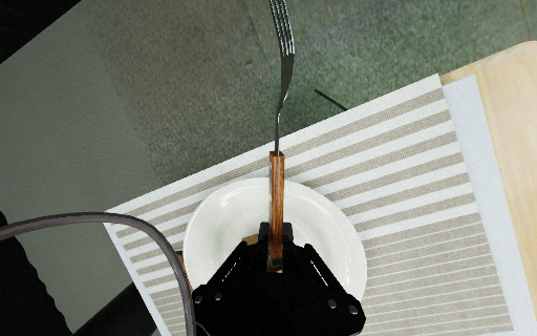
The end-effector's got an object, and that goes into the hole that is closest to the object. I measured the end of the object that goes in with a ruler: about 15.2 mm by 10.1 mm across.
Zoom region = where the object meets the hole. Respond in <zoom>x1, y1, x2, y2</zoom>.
<zoom>210, 190, 320, 300</zoom>
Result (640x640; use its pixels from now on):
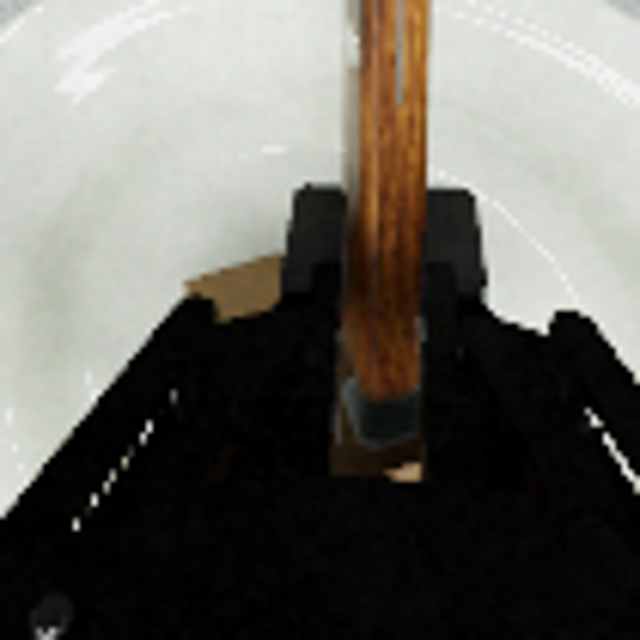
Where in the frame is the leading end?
(381, 369)
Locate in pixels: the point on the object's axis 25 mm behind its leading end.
(383, 253)
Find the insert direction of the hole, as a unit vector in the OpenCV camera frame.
[0.21, 0.97, 0.14]
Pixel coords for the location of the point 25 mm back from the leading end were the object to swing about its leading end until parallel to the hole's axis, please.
(348, 227)
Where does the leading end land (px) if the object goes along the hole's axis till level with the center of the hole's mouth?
(386, 391)
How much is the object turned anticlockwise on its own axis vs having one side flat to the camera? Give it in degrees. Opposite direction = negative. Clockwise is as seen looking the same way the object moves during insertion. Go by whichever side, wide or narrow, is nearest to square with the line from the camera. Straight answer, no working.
+16
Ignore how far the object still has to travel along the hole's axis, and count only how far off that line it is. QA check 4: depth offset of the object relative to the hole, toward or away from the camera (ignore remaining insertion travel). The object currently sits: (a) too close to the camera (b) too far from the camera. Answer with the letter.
b
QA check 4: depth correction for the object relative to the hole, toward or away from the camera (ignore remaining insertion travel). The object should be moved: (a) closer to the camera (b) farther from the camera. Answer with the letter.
a
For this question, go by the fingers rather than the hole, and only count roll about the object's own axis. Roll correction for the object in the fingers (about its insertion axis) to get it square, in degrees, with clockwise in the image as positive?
16°
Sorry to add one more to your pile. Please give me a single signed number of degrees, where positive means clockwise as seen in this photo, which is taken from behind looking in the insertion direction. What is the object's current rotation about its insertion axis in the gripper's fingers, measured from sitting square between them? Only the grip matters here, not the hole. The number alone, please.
-16
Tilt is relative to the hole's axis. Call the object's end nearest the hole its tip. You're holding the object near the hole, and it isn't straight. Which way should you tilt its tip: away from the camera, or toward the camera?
toward
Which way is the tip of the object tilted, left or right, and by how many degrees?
Left, 10 degrees
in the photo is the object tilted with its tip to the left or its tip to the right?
left
